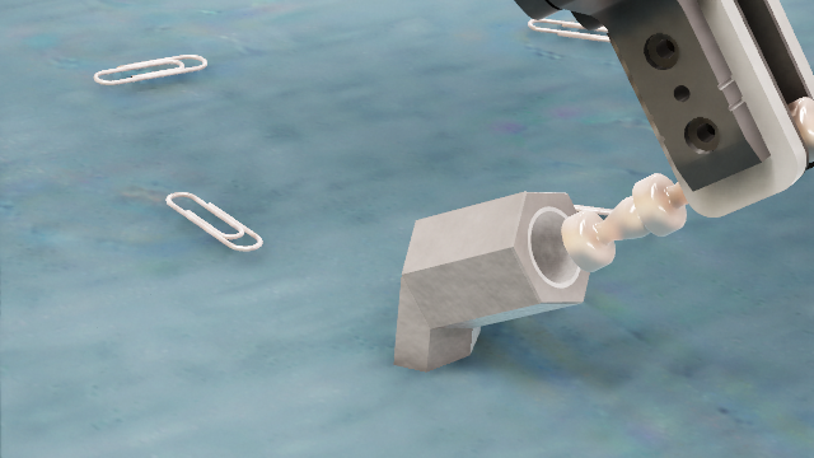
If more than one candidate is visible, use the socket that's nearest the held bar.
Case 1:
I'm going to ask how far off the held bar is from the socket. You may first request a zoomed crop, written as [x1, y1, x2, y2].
[510, 170, 720, 380]
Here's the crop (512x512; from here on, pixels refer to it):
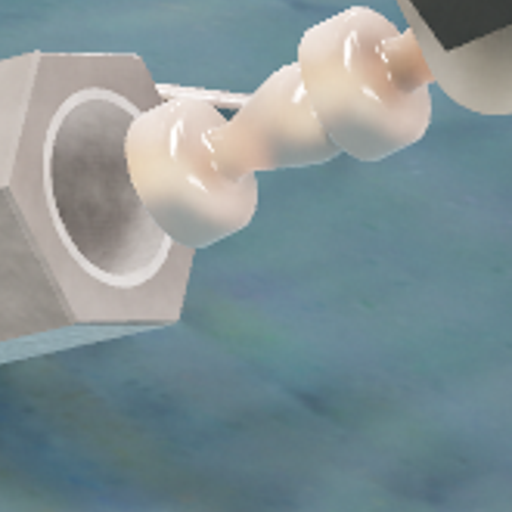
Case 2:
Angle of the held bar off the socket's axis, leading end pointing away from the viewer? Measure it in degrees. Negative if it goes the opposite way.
-11
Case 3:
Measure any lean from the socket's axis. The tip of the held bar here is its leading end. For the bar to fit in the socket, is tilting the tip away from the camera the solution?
Yes
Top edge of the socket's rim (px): (88, 99)
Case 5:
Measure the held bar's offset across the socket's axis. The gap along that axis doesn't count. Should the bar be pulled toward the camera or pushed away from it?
pushed
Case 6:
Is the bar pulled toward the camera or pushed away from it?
pulled
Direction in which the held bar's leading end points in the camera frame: [-0.77, 0.41, 0.49]
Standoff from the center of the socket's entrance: 6 mm
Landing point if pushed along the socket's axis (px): (106, 199)
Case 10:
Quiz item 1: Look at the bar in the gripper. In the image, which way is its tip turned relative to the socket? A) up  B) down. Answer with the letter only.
B
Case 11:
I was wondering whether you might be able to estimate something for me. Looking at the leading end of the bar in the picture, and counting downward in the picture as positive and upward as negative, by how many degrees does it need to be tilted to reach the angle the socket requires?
-12°
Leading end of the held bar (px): (165, 185)
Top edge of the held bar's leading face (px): (135, 118)
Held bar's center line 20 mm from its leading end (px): (382, 75)
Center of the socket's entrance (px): (110, 187)
